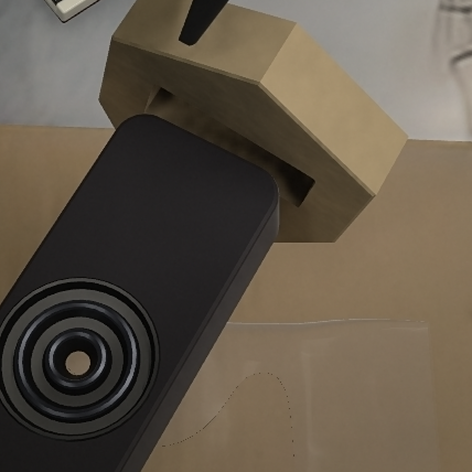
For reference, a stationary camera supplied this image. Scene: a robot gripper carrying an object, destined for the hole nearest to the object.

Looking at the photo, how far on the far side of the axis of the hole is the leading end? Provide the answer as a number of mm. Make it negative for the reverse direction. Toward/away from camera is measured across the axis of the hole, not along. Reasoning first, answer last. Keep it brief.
Leading end at x=212, y=156, hole at x=227, y=146
Gap along the axis ≈ 5.0 mm
Pushed straight in, it lands at x=222, y=140
Its miss has a component of 2.0 px nearer to the camera
Scale that way ≈ 1.45 px/mm
Offset = 2.0 / 1.45 = 1.4 mm
Final answer: -1.4
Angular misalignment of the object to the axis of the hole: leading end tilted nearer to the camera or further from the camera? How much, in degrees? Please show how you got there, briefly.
Leading end at x=212, y=156
50 mm back along its center line: x=108, y=323
If it were straight, that would be at x=107, y=324
The difference has a component of 1.1 px nearer to the camera
At about 0.95 px/mm, that's 1.1 / 0.95 = 1.2 mm
Its tail end leans asin(1.2 / 50) = 1° that way, so its leading end points further from the camera
Final answer: Further, 1 degree
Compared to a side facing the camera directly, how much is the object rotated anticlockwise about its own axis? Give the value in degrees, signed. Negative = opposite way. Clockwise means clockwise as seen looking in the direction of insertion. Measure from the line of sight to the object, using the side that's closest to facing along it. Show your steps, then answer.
Across its leading end, its midline runs from x=148, y=124 to x=278, y=189
Square to the camera, that would run from x=149, y=117 to x=276, y=196
So it's rolled about 14° anticlockwise
Final answer: 14
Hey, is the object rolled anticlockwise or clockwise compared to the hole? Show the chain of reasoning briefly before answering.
Across its leading end, its midline runs from x=148, y=124 to x=278, y=189
Matched to the hole, that would run from x=148, y=118 to x=276, y=195
So it's rolled about 12° anticlockwise
Final answer: Anticlockwise
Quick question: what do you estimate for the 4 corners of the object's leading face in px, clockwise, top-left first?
x=145, y=105, x=279, y=172, x=277, y=205, x=150, y=141
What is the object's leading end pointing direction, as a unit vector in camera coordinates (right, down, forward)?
[0.48, -0.78, 0.41]
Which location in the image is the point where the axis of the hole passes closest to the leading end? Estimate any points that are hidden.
x=218, y=162
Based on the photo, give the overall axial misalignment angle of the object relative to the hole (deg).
1 degree
